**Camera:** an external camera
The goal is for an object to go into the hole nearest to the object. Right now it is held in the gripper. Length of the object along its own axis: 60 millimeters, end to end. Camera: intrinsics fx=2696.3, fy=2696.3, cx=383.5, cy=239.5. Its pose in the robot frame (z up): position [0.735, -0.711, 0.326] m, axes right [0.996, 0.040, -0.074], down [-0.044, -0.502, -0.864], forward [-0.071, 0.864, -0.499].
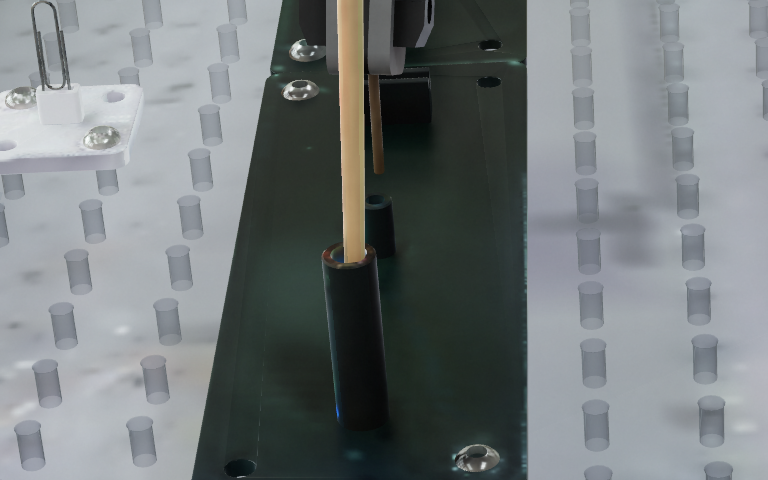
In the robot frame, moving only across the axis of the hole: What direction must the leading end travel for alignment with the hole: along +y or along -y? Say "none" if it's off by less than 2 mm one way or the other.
-y
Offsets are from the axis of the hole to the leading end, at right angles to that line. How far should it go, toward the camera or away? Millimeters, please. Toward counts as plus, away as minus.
+8.0 mm
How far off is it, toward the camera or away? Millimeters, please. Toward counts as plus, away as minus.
-8.0 mm
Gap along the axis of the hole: 2.9 mm
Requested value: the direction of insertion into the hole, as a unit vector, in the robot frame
[0.00, 0.00, -1.00]
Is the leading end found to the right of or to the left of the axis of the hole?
Right
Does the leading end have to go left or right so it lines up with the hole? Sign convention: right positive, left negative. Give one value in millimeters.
-1.5
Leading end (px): (379, 172)
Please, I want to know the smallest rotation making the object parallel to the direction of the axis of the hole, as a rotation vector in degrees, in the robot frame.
[0, -1, 0]
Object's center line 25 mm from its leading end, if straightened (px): (371, 78)
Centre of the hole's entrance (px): (375, 199)
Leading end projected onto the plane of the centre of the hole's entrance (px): (380, 182)
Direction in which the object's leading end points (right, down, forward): [0.05, 0.86, 0.50]
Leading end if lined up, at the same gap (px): (374, 189)
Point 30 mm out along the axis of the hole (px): (365, 86)
